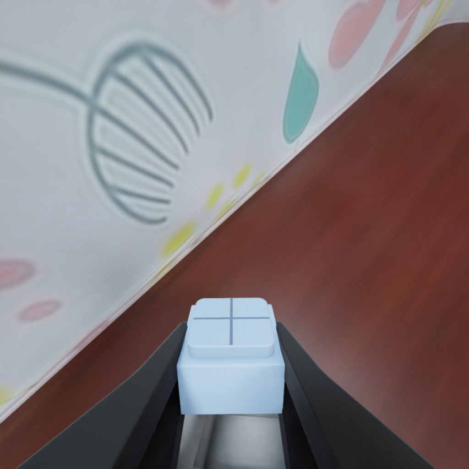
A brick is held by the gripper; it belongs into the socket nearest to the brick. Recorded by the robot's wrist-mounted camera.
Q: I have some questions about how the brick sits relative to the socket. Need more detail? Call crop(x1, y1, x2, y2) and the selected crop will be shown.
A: crop(140, 259, 350, 469)
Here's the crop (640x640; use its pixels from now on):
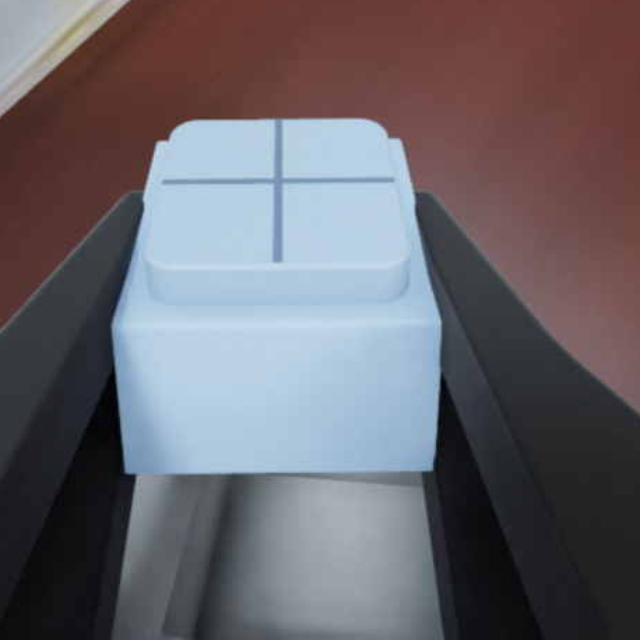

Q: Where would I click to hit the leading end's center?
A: [280, 350]

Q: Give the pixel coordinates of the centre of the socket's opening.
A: [314, 514]

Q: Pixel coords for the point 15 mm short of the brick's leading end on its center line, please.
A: [278, 247]

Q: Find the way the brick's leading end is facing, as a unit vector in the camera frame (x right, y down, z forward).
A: [0.01, 0.95, 0.32]

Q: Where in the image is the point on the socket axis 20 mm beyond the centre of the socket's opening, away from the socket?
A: [302, 398]

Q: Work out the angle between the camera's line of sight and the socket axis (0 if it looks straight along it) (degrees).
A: 37

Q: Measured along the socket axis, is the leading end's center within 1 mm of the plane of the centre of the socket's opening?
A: no

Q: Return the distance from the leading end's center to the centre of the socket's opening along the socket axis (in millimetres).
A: 29.7

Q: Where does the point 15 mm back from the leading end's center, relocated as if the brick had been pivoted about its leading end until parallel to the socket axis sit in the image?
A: [268, 247]

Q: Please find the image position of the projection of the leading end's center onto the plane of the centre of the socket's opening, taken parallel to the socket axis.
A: [299, 529]

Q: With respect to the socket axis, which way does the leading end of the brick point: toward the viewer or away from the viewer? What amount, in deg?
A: 1° away

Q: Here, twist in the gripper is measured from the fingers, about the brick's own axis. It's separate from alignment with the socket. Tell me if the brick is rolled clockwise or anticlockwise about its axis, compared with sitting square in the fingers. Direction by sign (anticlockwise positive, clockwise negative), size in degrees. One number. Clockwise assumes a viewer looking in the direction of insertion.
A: 1

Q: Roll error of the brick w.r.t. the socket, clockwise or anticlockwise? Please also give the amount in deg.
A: 9° anticlockwise

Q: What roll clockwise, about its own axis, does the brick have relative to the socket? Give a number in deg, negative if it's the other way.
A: -9

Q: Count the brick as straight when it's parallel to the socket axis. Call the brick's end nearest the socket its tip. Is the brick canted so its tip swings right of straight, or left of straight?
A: Left

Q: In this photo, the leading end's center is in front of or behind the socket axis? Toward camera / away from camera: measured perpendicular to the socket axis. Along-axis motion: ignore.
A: in front

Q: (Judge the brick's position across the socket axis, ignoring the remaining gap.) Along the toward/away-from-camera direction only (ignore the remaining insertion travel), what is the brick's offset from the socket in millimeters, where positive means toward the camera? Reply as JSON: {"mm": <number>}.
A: {"mm": 1.8}

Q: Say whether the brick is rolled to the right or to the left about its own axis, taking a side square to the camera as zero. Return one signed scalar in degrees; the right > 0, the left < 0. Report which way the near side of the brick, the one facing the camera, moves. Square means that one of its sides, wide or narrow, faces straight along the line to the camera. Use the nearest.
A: -1

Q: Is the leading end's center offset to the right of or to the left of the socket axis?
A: left

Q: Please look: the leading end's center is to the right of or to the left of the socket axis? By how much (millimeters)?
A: 2.1 mm left
